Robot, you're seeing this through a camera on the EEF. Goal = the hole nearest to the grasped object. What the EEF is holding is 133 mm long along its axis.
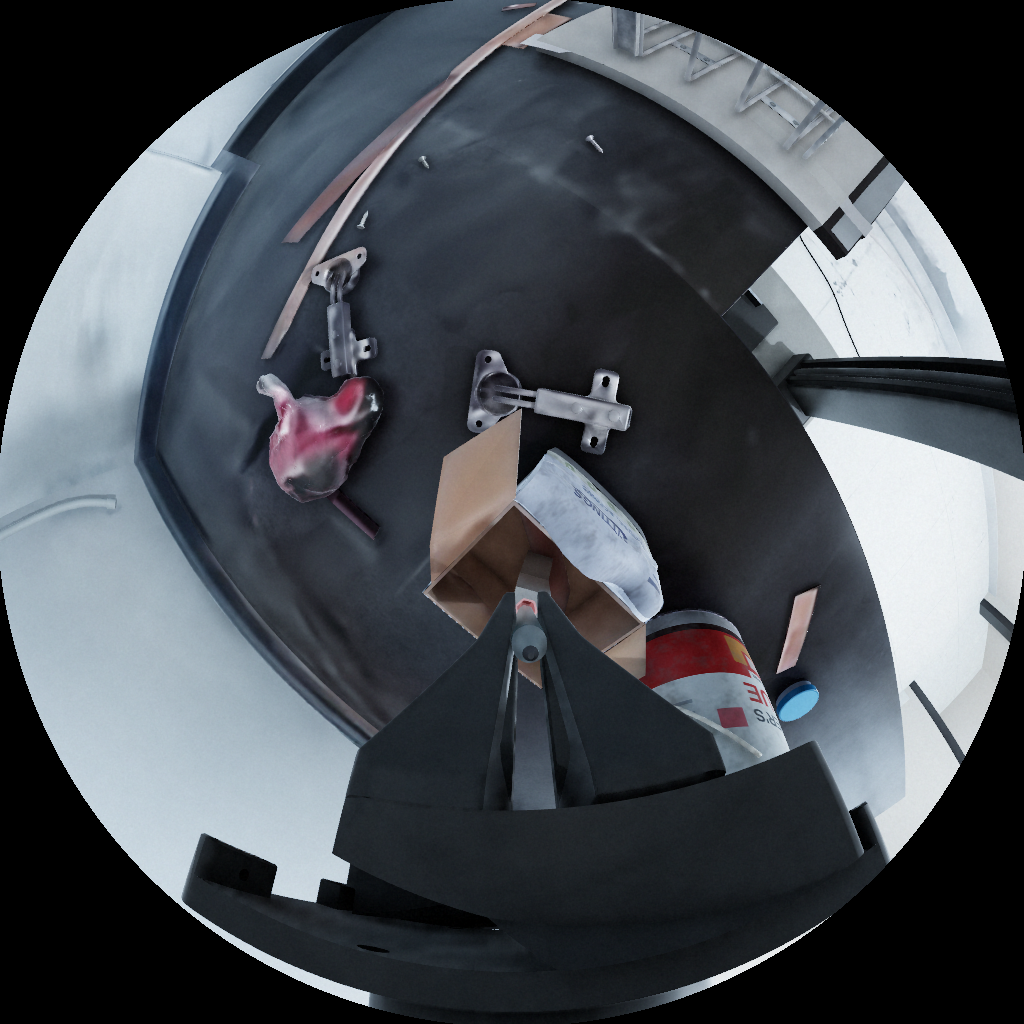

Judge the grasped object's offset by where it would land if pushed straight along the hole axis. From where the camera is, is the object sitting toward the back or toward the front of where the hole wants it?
front
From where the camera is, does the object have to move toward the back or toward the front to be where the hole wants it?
back
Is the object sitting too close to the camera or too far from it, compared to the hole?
Too close
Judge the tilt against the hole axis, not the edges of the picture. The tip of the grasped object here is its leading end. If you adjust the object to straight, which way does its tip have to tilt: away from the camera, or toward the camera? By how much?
Toward the camera, 13 degrees
